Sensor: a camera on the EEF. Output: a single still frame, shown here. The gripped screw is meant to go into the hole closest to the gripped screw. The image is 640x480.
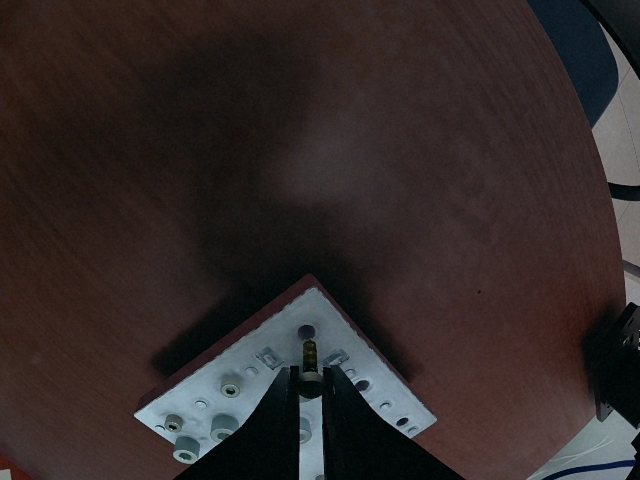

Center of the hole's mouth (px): [306, 332]
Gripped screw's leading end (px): [309, 343]
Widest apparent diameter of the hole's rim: 18 px
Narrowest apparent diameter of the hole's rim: 14 px
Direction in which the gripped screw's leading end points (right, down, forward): [-0.05, -0.30, 0.95]
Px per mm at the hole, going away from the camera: 2.2
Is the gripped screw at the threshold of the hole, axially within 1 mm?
No
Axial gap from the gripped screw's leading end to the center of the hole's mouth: 3 mm
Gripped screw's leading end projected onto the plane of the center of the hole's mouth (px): [308, 338]
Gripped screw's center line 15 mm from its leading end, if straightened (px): [315, 369]
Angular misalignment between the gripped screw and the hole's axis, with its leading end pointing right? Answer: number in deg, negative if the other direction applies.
6
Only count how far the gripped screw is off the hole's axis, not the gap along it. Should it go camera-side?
Yes.
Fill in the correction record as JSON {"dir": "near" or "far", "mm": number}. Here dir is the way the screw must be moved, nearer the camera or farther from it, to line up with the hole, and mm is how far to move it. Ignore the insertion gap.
{"dir": "near", "mm": 3}
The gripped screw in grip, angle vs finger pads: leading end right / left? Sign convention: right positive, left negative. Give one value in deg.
-1
